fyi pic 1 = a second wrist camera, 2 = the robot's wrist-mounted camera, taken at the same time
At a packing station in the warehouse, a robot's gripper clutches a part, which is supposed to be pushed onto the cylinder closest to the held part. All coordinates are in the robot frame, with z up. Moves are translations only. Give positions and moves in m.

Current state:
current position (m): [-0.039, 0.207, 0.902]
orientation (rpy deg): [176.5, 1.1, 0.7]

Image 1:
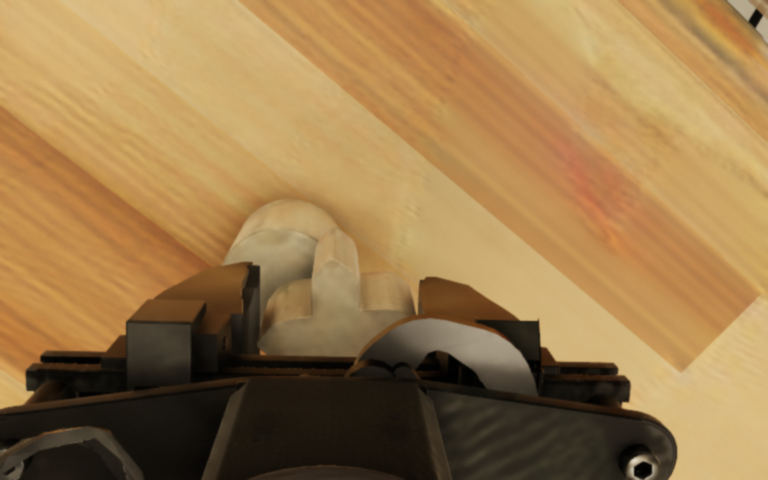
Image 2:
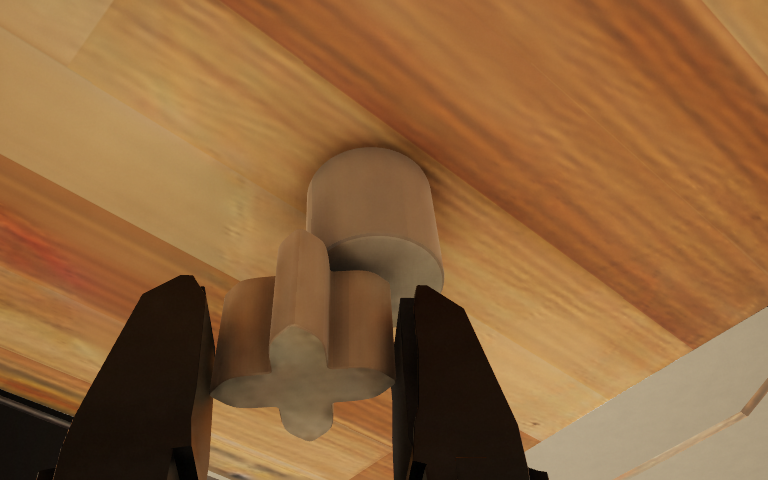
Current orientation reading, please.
[176.5, 1.1, 0.7]
